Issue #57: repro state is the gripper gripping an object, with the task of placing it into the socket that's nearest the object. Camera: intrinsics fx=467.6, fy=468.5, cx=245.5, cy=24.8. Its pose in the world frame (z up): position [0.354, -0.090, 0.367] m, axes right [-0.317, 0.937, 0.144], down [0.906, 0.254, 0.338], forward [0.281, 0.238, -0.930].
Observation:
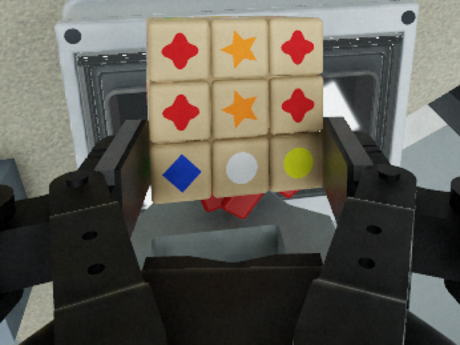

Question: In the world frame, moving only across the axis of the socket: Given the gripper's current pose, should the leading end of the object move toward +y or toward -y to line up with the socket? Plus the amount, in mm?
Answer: -y, 3 mm

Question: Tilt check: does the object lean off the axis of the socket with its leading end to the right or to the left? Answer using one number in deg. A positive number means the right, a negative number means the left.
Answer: -0.7

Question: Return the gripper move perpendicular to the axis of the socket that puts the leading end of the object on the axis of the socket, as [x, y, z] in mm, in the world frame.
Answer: [1.0, -2.9, 6.2]

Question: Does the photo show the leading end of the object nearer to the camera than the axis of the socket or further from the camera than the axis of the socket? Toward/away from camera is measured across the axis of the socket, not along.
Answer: further

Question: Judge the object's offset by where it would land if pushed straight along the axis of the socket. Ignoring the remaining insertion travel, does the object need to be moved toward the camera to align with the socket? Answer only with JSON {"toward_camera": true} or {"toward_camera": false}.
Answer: {"toward_camera": true}

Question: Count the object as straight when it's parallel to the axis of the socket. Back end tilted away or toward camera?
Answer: away

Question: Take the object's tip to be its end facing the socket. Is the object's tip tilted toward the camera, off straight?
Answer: Yes.

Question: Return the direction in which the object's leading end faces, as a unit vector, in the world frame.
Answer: [0.91, 0.27, 0.30]

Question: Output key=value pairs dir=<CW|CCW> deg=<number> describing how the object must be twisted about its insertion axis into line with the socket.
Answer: dir=CW deg=5.0

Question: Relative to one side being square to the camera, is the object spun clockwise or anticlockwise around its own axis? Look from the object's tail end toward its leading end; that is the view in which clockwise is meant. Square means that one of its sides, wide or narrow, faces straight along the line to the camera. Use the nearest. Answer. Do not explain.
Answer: anticlockwise

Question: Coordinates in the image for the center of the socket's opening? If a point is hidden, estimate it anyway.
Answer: (222, 285)

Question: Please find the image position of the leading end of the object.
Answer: (226, 168)

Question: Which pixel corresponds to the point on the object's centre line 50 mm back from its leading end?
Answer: (224, 27)

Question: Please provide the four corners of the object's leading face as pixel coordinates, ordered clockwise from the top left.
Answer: (148, 151), (276, 142), (325, 189), (151, 207)

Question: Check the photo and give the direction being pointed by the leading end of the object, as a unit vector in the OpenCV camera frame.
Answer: [0.01, 1.00, 0.04]

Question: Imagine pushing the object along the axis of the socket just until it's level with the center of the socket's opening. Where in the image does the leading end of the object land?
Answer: (228, 270)
